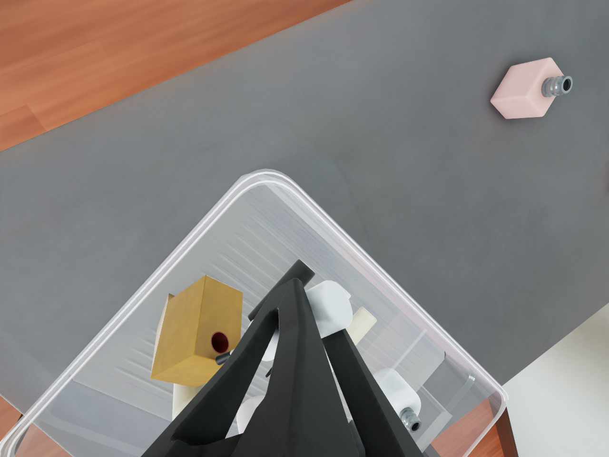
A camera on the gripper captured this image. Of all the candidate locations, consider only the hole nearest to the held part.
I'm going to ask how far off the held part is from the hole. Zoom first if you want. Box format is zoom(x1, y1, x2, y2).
zoom(140, 320, 260, 440)
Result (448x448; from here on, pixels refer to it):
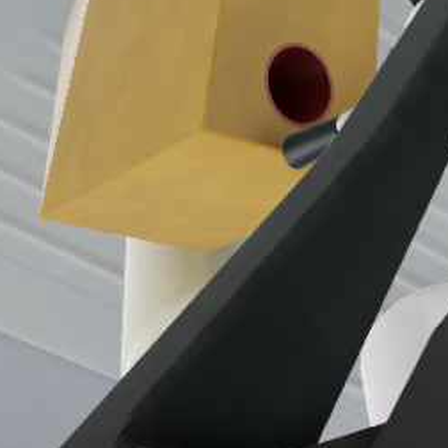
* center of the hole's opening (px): [299, 84]
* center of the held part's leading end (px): [296, 151]
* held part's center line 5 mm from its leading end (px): [321, 139]
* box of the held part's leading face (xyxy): [281, 133, 311, 170]
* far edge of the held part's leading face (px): [309, 144]
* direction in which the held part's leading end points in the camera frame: [-0.74, 0.49, 0.46]
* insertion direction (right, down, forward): [-0.75, 0.50, 0.43]
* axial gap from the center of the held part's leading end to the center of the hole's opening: 2 mm
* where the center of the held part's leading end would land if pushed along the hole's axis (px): [287, 155]
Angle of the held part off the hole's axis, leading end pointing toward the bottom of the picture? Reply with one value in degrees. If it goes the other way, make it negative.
0
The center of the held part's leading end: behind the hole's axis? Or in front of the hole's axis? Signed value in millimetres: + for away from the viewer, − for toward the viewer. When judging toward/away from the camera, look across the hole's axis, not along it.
-6
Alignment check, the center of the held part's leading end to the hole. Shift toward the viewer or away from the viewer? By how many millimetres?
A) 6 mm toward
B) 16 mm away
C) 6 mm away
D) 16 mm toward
C
